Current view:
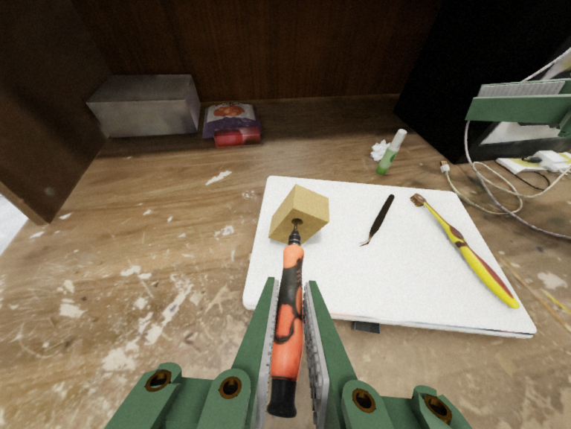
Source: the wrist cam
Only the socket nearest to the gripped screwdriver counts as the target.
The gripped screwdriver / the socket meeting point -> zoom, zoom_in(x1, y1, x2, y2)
zoom_in(240, 170, 340, 270)
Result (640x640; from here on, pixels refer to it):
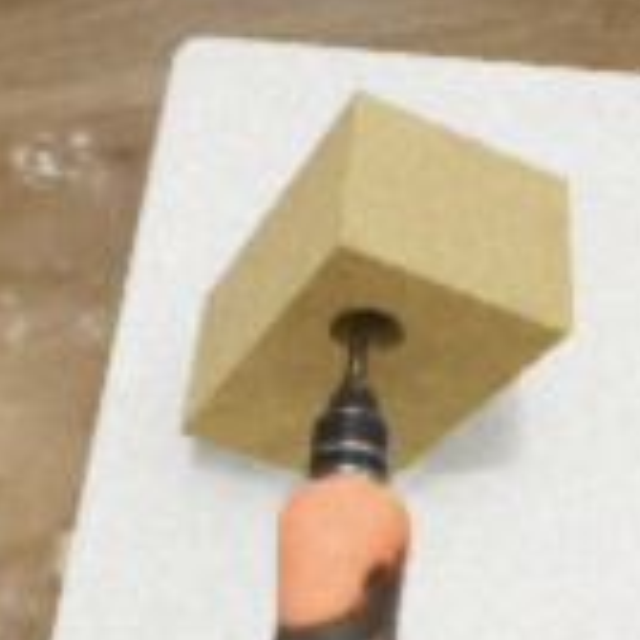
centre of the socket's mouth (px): (367, 331)
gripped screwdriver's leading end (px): (359, 332)
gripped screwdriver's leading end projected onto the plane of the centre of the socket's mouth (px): (361, 314)
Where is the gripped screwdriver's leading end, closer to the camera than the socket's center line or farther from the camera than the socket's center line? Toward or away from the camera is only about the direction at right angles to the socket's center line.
closer
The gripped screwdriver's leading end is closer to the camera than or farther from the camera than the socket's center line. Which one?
closer
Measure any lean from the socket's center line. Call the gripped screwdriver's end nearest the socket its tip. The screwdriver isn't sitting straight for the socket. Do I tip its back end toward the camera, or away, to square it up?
Away
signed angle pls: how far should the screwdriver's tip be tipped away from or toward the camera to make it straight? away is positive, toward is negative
-5°
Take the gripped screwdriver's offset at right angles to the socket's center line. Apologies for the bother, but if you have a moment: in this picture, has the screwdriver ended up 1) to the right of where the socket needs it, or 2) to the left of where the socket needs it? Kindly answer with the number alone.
2
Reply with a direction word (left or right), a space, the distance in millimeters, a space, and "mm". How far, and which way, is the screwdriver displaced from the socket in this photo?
left 1.1 mm
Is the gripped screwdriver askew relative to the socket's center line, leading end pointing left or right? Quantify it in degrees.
left, 1 degree
